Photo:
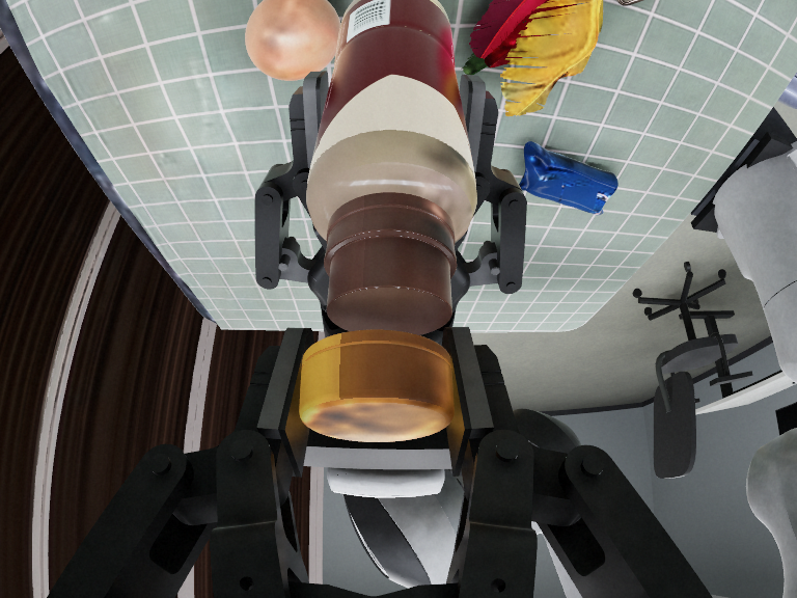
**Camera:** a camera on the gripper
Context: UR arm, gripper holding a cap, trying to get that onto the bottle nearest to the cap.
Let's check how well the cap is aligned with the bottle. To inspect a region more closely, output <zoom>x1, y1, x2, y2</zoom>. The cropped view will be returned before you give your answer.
<zoom>270, 220, 510, 460</zoom>
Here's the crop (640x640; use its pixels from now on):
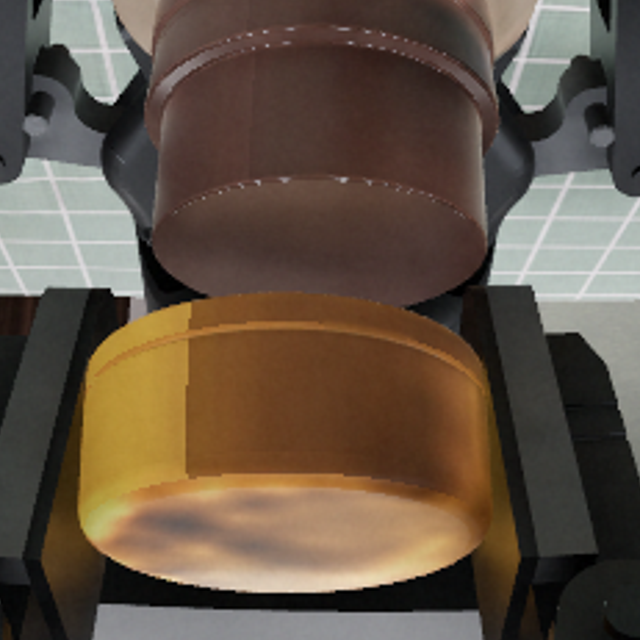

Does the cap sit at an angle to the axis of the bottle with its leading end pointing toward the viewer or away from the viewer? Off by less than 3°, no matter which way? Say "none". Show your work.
If it were straight, the cap would be seen about 73° from end-on
It's seen about 65° from end-on
Its tail end leans 73 - 65 = 8° toward the viewer, so its leading end points away from the viewer
=> away

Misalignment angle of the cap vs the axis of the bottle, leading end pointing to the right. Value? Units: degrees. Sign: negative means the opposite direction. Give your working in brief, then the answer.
Leading end at [285, 389]
10 mm back along its center line: [285, 482]
If it were straight, that would be at [284, 486]
The difference has a component of 1.5 px to the right
At about 10.35 px/mm, that's 1.5 / 10.35 = 0.1 mm
Its tail end leans asin(0.1 / 10) = 1° that way, so its leading end points to the left
=> -1

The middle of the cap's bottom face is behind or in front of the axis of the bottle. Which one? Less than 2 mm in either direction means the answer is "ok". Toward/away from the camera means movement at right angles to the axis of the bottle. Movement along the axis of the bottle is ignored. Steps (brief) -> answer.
Leading end at [285, 389], bottle at [318, 258]
Gap along the axis ≈ 13.2 mm
Pushed straight on, it lands at [287, 268]
Its miss has a component of 11.1 px away from the viewer
Scale that way ≈ 3.89 px/mm
Offset = 11.1 / 3.89 = 2.9 mm
=> behind
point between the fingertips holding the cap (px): [287, 381]
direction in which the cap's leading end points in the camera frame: [-0.02, -0.83, 0.56]
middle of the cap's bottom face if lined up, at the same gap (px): [318, 380]
